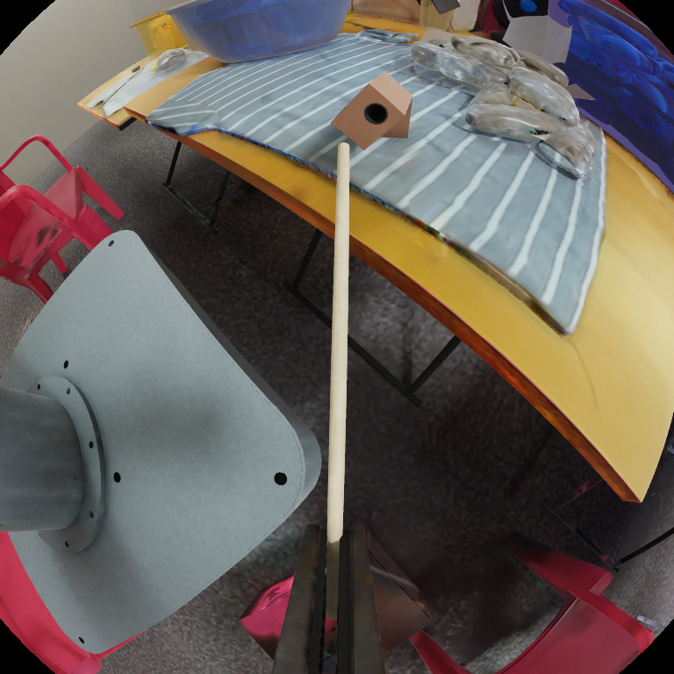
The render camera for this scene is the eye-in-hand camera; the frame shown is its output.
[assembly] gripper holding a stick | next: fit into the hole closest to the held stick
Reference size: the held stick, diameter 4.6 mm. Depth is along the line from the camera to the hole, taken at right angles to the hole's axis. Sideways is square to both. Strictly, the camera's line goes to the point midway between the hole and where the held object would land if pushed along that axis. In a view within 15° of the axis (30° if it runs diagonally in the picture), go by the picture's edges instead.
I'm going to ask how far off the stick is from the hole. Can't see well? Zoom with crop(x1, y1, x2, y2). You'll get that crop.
crop(300, 70, 450, 220)
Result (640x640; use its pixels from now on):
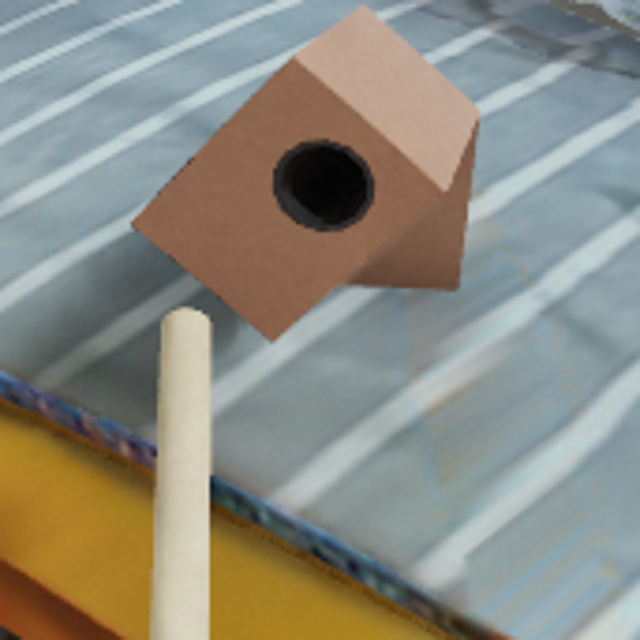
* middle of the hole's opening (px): (323, 186)
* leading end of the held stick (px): (186, 319)
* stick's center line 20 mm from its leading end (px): (183, 472)
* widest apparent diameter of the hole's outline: 89 px
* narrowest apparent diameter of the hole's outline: 77 px
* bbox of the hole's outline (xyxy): [279, 146, 367, 225]
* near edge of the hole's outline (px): (348, 154)
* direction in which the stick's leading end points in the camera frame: [0.02, -0.98, 0.20]
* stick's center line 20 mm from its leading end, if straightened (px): (122, 403)
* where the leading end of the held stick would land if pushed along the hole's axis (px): (232, 259)

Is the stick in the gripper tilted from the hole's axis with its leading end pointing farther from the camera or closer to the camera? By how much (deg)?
11° closer

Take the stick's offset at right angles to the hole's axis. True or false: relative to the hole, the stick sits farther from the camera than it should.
True

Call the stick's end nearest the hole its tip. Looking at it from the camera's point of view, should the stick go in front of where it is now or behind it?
front

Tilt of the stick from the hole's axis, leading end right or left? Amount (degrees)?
22° left

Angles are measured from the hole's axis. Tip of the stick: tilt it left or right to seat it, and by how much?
Right by 22°
